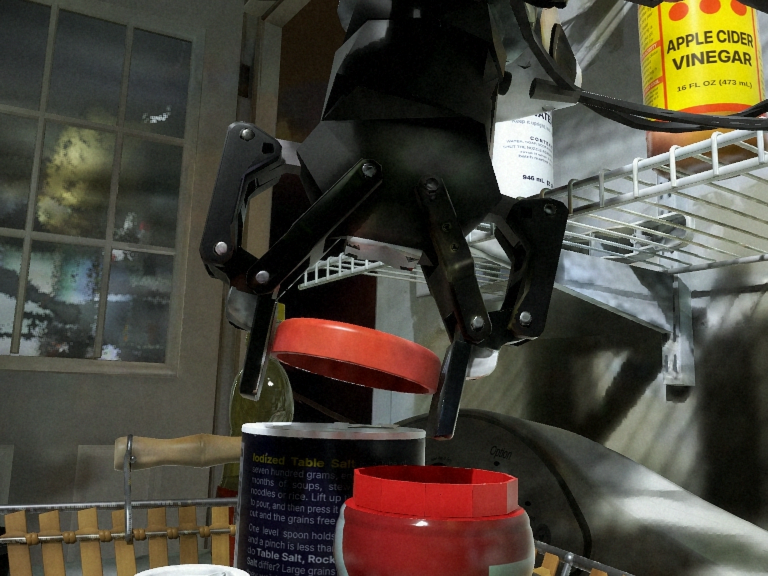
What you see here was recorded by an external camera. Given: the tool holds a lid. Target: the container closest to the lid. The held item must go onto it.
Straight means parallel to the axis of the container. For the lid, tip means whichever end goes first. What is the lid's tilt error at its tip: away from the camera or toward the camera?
The tip is off by 5.4° toward the camera.

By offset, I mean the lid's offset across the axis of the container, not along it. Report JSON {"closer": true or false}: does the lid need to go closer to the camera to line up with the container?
{"closer": true}

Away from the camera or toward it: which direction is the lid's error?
Away from the camera.

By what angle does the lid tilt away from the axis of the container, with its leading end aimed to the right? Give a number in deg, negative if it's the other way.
-10.7

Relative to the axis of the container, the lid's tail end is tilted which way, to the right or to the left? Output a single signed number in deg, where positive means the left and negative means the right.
-10.7

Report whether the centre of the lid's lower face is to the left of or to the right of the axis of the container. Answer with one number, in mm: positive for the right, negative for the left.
-31.6

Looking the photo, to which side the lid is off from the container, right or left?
Left

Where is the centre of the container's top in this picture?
(434,473)

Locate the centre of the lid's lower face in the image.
(352,375)

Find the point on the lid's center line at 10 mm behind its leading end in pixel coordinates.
(358,349)

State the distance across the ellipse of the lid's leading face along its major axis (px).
171

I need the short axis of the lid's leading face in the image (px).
19

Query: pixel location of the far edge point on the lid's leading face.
(355,384)

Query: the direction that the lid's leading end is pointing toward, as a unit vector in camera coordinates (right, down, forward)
[-0.22, 0.94, -0.24]

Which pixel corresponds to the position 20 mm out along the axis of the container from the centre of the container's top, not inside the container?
(435,416)

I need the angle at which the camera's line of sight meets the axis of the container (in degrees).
84.1

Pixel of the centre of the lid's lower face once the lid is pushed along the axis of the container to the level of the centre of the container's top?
(348,467)

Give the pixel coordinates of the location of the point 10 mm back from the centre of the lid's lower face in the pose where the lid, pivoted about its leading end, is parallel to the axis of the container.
(353,348)

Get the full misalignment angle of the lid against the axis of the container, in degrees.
11.9
